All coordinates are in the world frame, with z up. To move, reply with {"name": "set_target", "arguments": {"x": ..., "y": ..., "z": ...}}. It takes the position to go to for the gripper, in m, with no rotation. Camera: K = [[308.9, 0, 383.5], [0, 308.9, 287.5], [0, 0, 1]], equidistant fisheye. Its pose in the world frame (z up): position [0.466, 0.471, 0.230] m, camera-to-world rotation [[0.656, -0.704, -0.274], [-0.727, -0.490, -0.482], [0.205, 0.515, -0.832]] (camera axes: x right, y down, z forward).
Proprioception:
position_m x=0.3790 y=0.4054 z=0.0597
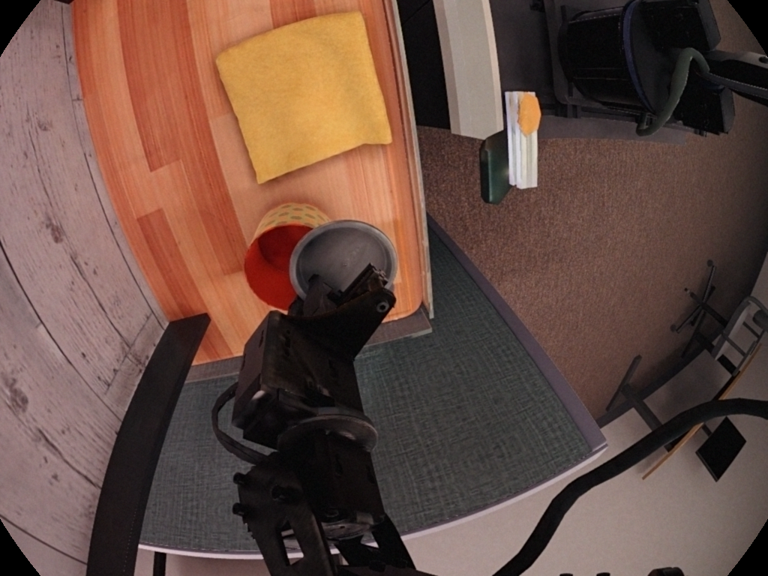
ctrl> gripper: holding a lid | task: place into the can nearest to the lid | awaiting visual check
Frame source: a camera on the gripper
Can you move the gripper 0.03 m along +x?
{"name": "set_target", "arguments": {"x": 0.4090, "y": 0.4054, "z": 0.0597}}
